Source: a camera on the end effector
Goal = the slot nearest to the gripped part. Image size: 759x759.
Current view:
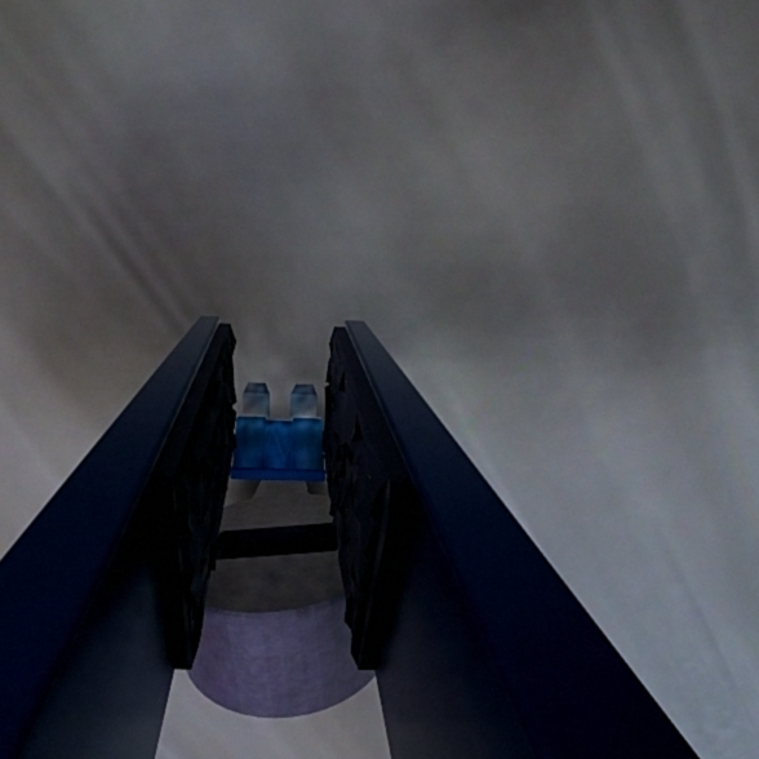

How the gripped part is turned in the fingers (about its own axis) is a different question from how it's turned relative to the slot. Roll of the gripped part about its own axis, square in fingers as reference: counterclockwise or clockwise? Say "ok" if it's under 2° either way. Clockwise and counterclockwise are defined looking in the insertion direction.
ok
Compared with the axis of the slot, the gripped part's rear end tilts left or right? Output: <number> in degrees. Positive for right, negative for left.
+8.1
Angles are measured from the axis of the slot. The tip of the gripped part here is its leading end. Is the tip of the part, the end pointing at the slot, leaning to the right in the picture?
No
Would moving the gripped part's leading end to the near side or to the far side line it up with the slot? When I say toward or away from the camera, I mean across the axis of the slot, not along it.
near side
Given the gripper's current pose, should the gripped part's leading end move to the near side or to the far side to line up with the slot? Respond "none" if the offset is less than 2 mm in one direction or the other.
near side
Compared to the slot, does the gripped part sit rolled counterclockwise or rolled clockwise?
counterclockwise
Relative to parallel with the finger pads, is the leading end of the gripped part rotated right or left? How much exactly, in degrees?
0.0°
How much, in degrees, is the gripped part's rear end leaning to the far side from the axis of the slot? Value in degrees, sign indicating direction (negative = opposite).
+8.3
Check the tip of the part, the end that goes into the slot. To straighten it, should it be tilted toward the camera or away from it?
Away from it
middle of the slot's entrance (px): (275, 540)
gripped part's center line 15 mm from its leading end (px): (280, 403)
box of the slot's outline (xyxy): [210, 522, 338, 560]
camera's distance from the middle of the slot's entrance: 9.7 cm
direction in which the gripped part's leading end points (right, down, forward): [-0.03, 0.99, 0.17]
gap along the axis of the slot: 12 mm
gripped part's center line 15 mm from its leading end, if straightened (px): (269, 405)
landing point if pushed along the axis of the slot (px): (284, 531)
